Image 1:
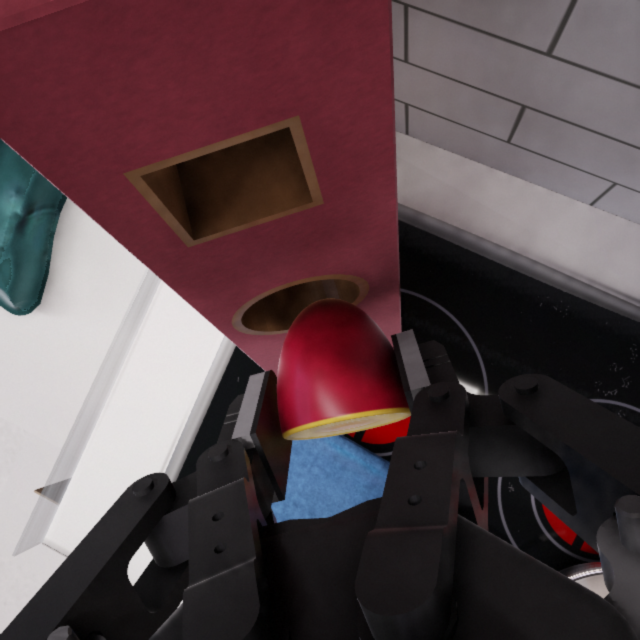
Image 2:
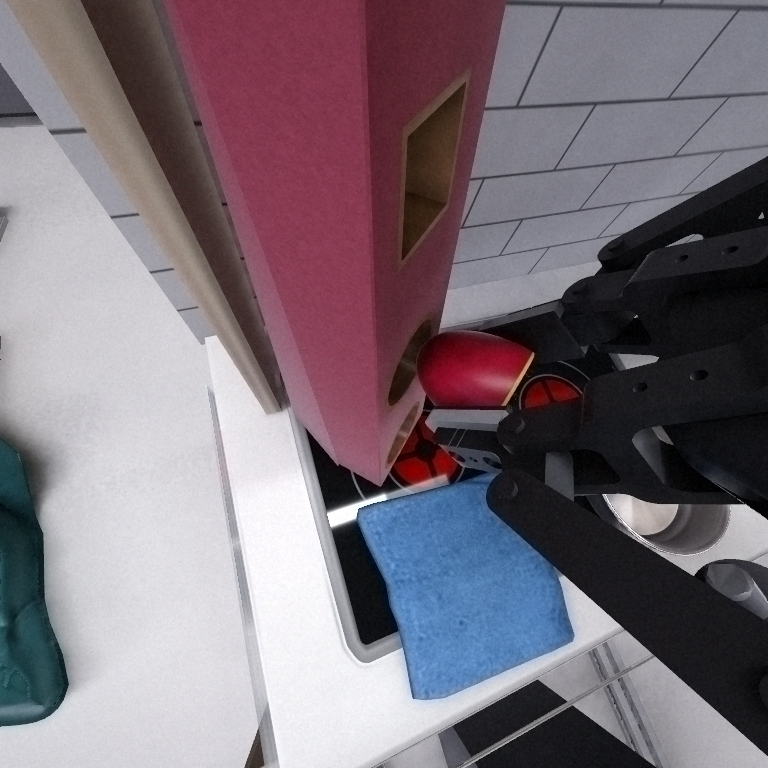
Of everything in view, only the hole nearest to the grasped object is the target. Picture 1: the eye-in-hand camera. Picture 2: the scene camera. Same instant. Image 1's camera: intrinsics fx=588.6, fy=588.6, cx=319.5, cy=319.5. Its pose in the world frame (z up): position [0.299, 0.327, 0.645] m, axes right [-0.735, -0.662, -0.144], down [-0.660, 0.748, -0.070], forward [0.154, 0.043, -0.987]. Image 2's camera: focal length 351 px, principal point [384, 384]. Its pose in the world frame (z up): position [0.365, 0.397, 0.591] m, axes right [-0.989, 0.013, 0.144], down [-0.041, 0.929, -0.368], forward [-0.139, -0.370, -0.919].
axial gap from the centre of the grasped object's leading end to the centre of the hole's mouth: 0.6 mm
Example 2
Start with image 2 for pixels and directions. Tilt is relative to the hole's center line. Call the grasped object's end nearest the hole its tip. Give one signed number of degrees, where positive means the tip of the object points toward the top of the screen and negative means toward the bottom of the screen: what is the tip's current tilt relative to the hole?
5
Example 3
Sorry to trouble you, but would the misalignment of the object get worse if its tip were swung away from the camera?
Yes
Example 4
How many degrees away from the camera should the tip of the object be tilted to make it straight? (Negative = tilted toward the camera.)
-2°
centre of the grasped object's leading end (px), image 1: [323, 300]
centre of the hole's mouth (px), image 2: [410, 363]
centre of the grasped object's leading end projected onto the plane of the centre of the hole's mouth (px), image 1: [323, 299]
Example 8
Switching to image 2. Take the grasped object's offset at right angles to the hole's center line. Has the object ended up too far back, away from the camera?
Yes
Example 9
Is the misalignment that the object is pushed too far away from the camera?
Yes
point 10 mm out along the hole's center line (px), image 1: [309, 336]
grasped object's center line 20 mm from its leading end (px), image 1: [335, 362]
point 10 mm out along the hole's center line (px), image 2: [432, 373]
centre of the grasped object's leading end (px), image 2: [420, 349]
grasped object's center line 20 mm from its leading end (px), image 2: [462, 373]
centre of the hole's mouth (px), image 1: [301, 307]
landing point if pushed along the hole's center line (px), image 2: [419, 349]
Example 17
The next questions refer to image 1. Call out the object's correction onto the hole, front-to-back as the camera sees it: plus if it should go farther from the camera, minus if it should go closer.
+1.6 mm
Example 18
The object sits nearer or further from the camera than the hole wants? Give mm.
Nearer, 1.6 mm.
